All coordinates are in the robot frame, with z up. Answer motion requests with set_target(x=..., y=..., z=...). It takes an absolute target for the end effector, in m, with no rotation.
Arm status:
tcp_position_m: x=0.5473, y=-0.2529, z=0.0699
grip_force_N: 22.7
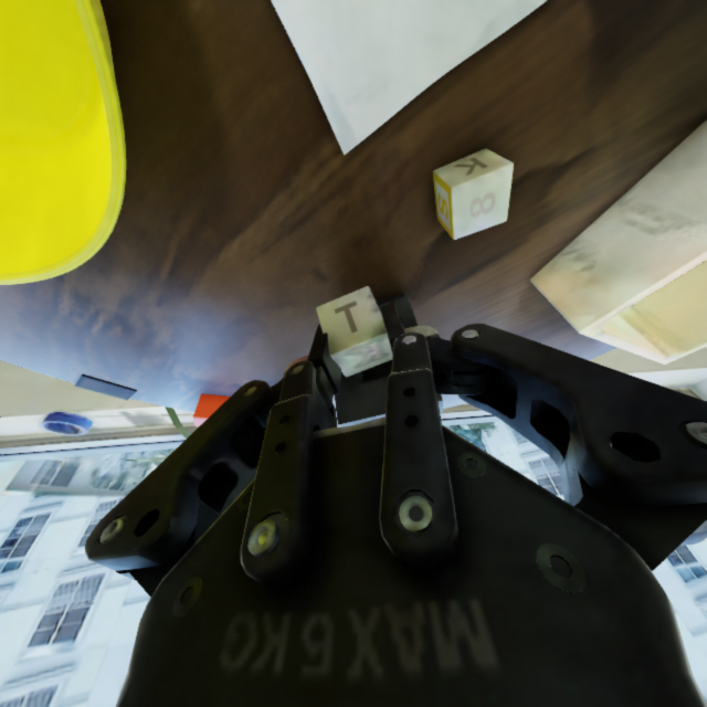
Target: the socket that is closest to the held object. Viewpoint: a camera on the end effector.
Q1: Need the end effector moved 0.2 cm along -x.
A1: set_target(x=0.5453, y=-0.2529, z=0.0699)

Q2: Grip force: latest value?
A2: 22.7 N
